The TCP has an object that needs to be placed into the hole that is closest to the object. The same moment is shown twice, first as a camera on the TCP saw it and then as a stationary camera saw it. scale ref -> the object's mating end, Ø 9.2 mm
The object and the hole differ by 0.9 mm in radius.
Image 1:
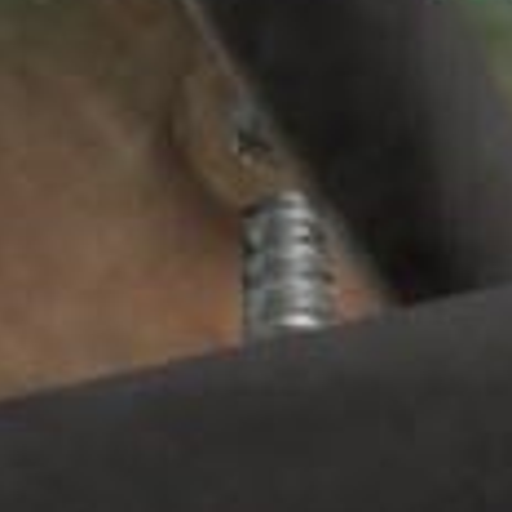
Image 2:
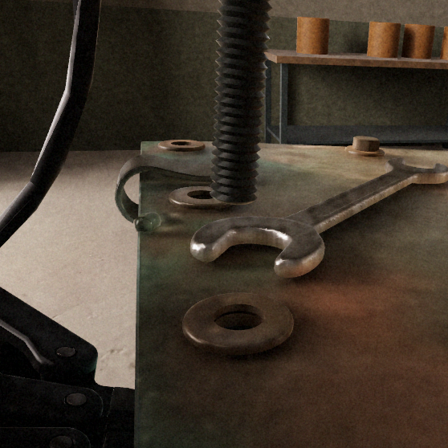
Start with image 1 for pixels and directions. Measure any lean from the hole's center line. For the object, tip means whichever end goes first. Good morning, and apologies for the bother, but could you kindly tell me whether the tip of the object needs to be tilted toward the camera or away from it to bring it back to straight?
Away
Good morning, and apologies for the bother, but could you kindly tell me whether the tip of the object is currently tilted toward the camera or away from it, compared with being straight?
Toward
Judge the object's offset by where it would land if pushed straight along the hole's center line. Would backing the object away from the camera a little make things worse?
No
